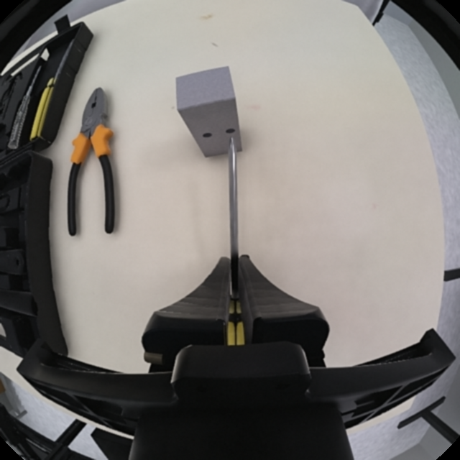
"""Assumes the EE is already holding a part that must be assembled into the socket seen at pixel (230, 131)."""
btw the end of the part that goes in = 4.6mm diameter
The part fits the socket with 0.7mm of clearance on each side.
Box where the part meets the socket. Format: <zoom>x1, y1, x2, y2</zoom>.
<zoom>180, 90, 280, 190</zoom>
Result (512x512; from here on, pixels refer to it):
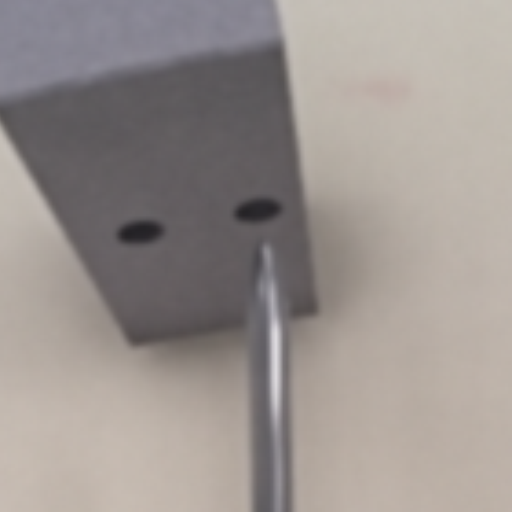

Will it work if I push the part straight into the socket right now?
Not yet. Swing the part's tail end 8 deg to the right and 10 deg nearer to the camera, pivoting on its leading end. Move the part 9.3 mm further from the camera. Then slide it straight in.

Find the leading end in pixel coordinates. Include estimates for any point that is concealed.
x=266, y=241

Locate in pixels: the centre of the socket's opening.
x=258, y=211

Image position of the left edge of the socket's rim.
x=233, y=215

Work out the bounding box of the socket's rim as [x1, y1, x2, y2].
[233, 198, 282, 222]

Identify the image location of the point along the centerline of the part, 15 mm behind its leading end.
x=269, y=371

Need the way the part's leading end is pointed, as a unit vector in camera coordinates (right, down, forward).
[-0.02, -0.99, -0.13]

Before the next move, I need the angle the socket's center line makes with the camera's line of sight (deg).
61

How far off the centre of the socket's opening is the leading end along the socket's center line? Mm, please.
9.3 mm

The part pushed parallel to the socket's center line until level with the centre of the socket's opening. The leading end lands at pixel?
x=254, y=172
